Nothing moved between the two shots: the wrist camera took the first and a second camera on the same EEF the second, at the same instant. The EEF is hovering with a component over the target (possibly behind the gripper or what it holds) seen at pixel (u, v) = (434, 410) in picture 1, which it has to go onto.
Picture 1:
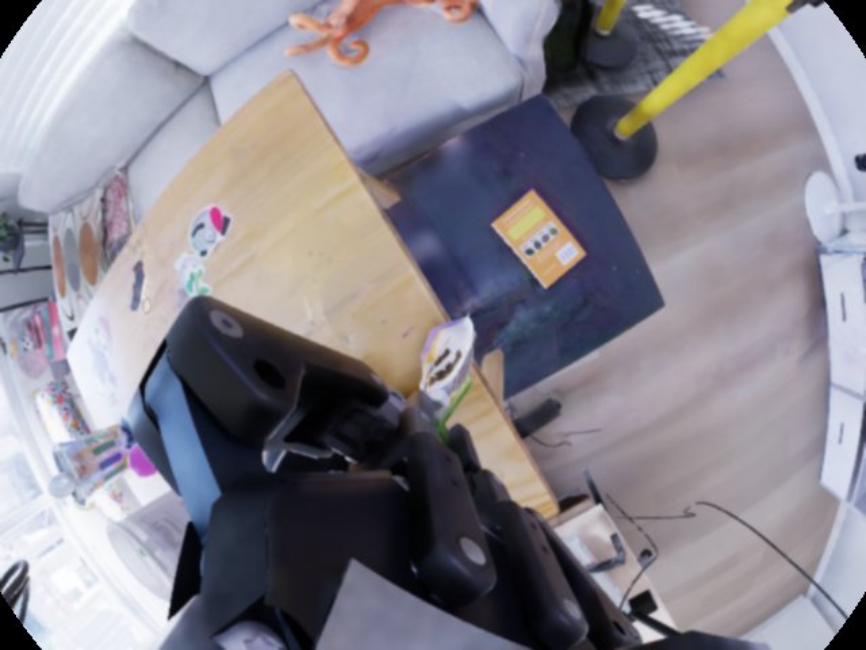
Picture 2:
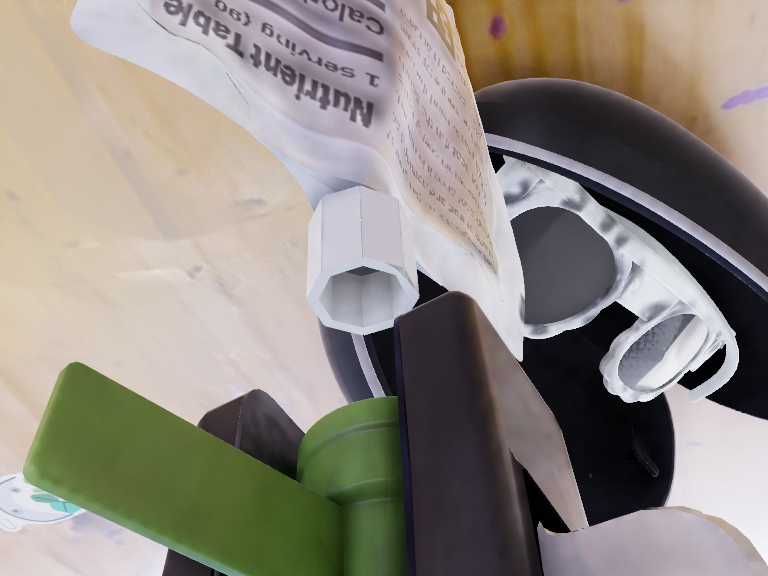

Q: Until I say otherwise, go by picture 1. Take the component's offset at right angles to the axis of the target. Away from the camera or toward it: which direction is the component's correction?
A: Toward the camera.
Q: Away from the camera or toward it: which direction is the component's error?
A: Away from the camera.
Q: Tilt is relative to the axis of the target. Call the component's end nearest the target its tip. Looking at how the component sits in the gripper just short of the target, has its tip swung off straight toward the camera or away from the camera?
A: Its tip has swung 4° away from the camera.
